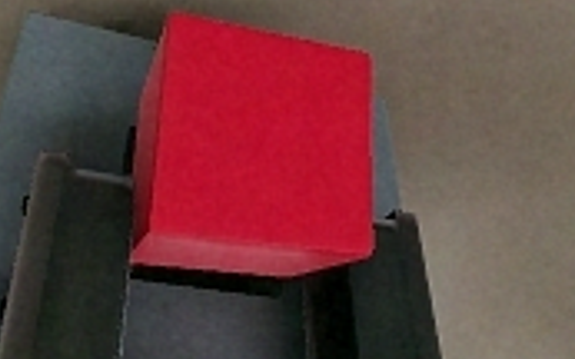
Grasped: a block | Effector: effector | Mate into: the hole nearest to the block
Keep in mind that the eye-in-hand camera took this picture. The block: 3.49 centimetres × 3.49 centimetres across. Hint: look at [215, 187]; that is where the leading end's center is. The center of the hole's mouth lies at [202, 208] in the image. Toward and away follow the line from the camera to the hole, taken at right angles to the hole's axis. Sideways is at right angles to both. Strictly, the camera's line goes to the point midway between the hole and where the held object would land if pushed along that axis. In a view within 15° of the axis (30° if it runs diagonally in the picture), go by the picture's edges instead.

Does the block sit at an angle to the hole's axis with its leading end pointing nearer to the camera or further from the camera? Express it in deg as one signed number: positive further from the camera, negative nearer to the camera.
14.7
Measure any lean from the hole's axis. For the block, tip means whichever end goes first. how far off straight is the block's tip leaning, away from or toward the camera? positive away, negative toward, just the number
+14.7°
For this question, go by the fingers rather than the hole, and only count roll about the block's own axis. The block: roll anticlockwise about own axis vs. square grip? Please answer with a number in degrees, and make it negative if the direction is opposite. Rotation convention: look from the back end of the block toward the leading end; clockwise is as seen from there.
1.7
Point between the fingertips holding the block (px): [227, 204]
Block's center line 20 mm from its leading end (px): [244, 160]
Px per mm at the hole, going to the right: 4.5
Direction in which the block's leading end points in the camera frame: [-0.29, 0.24, 0.93]
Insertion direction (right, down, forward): [-0.32, 0.48, 0.81]
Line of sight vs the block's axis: 20.1 degrees
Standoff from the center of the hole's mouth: 11 mm
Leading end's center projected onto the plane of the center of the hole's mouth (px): [202, 210]
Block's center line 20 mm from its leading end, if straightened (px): [247, 133]
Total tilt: 15.7 degrees
